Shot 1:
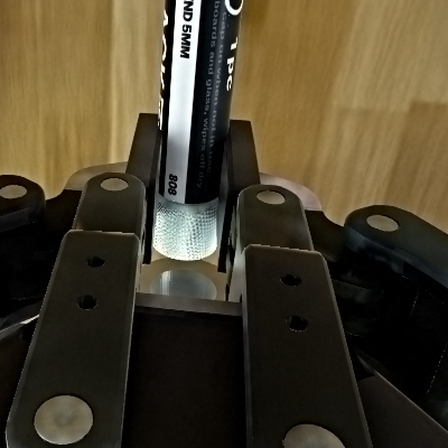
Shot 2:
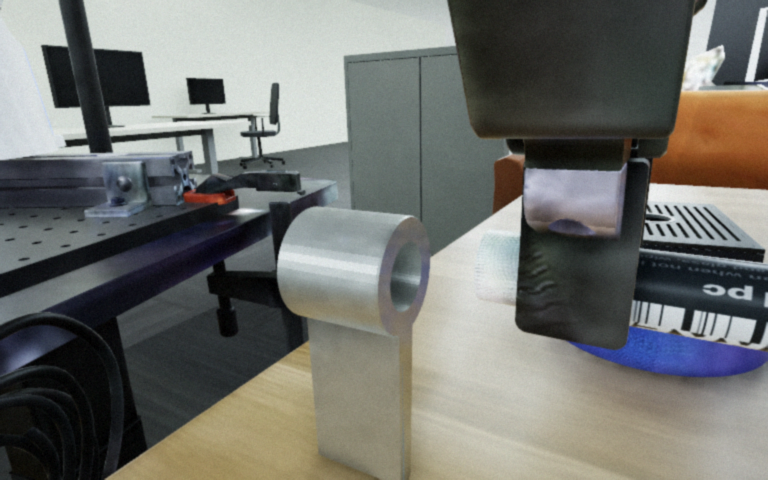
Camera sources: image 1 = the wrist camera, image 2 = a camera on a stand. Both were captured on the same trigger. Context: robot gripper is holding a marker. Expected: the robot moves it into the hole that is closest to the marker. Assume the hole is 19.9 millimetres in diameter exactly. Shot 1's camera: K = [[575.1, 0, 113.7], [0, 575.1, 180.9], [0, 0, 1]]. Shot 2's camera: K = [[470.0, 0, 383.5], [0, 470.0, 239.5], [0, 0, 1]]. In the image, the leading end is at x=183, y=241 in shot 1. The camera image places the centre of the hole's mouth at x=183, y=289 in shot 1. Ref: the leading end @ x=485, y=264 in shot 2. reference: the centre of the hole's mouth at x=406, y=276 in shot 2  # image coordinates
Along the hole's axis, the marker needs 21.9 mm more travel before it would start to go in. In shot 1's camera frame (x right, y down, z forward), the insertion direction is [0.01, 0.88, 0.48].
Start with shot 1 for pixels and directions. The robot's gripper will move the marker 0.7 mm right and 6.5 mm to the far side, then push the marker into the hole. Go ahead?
Yes. It's already straight, so go ahead.

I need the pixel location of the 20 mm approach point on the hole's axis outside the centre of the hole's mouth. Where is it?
x=186, y=234

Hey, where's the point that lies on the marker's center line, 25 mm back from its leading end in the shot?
x=190, y=159

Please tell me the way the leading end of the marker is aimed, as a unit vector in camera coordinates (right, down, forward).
[-0.01, 0.88, 0.47]

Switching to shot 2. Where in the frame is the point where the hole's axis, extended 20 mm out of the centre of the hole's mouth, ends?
x=476, y=288

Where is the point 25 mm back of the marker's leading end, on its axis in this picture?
x=591, y=280

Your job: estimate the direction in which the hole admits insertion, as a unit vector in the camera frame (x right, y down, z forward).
[-0.88, -0.11, 0.46]

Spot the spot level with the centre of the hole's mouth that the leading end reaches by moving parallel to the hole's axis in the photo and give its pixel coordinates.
x=407, y=253

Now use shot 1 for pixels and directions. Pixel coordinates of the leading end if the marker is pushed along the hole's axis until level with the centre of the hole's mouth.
x=180, y=303

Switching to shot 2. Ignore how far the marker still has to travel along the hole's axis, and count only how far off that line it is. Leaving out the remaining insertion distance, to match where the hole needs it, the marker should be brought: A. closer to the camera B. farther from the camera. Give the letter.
B

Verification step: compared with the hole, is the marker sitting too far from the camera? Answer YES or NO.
NO

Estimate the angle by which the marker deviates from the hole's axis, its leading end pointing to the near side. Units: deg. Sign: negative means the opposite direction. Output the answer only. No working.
-1
